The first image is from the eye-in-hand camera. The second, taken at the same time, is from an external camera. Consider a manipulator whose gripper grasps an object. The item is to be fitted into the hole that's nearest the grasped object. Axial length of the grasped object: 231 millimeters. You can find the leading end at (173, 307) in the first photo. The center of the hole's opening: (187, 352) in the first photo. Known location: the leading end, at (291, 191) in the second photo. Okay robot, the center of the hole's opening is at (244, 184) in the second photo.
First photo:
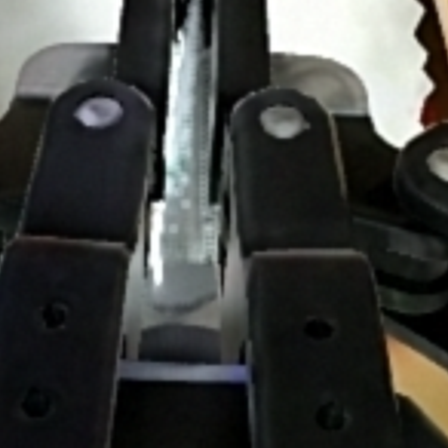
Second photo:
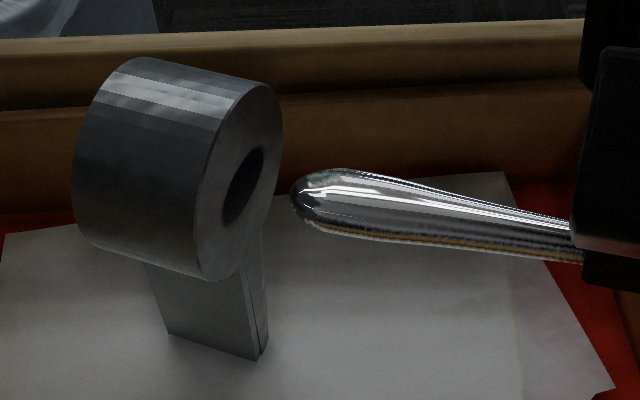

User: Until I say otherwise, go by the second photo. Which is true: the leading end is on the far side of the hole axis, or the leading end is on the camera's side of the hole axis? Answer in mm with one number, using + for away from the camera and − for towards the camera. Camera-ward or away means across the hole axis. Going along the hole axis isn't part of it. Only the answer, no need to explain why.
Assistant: 4.5
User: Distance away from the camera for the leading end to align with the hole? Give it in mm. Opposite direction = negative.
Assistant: -4.5
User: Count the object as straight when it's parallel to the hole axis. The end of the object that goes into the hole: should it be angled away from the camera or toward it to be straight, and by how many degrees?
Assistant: Toward the camera, 4°
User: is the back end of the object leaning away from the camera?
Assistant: no
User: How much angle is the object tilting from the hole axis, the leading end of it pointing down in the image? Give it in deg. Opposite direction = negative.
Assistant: 3
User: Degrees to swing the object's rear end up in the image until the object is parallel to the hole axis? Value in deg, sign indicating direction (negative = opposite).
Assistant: -3
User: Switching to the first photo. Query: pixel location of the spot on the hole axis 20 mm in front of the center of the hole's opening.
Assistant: (193, 295)
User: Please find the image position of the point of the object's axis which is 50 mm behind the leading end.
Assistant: (183, 149)
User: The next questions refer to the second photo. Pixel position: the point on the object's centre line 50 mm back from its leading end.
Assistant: (471, 226)
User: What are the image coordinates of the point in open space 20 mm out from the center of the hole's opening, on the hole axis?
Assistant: (312, 202)
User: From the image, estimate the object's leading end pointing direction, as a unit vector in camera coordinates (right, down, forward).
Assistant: [-0.93, -0.19, 0.32]
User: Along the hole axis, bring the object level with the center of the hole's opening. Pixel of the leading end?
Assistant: (250, 180)
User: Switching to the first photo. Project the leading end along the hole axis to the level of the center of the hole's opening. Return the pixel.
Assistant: (170, 342)
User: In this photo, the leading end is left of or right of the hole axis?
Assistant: Left
